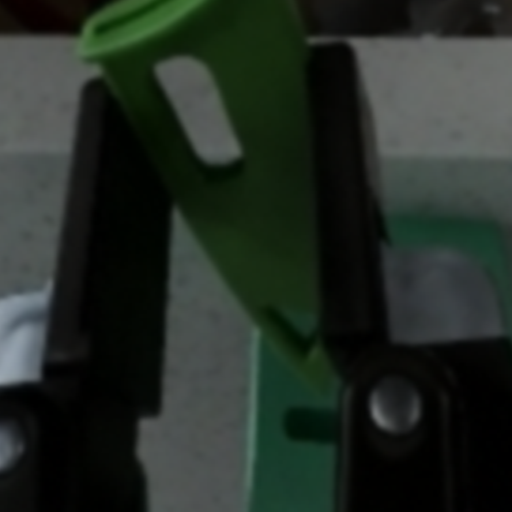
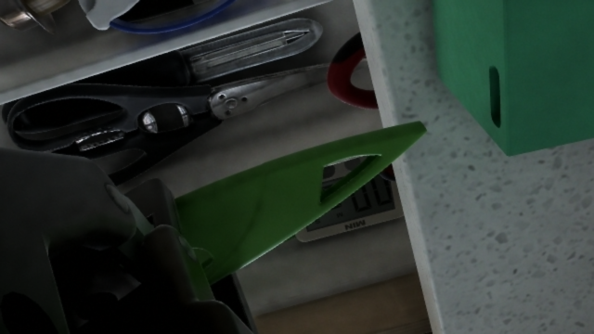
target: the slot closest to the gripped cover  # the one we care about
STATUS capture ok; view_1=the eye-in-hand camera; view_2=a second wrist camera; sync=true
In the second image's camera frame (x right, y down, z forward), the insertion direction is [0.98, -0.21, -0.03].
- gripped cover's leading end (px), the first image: [323, 386]
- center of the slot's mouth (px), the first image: [324, 425]
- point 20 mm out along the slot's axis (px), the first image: [334, 363]
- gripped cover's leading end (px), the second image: [423, 126]
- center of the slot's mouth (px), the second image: [495, 96]
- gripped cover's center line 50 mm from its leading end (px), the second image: [235, 218]
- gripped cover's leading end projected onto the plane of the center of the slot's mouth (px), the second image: [500, 109]
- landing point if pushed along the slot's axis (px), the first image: [315, 443]

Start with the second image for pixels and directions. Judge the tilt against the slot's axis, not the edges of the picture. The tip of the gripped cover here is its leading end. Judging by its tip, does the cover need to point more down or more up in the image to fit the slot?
down

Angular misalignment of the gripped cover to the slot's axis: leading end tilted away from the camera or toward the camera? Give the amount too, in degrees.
toward, 3 deg

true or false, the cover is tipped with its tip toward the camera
true

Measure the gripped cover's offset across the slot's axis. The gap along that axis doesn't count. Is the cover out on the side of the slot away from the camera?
No

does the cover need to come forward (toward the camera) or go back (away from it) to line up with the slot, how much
back, 2.1 mm

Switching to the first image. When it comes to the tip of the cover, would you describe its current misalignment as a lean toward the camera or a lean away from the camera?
Away

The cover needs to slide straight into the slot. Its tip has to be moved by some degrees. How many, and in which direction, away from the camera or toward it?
6 degrees, toward the camera.
